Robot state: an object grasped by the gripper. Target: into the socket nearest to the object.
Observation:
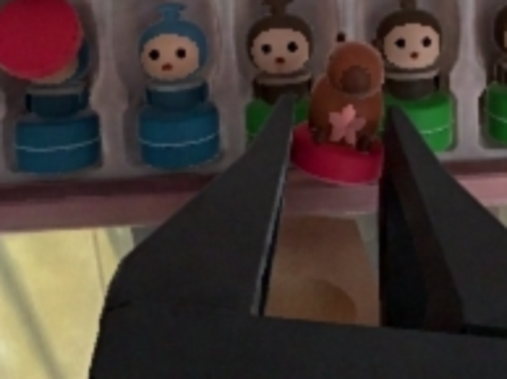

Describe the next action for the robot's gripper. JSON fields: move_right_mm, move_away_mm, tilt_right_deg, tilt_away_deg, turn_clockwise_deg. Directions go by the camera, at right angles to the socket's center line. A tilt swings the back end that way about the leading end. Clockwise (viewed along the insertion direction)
{"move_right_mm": -3.0, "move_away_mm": -2.3, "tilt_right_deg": -4, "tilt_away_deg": 1, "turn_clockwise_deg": 0}

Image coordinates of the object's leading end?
(334, 163)

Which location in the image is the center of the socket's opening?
(302, 305)

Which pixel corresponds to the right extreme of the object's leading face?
(381, 172)

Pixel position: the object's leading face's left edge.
(286, 153)

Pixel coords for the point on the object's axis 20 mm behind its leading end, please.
(350, 82)

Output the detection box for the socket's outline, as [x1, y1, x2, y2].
[247, 275, 357, 341]

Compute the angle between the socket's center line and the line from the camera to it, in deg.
58°

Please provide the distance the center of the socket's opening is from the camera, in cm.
19.6 cm

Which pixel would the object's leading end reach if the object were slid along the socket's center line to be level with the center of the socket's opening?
(315, 302)
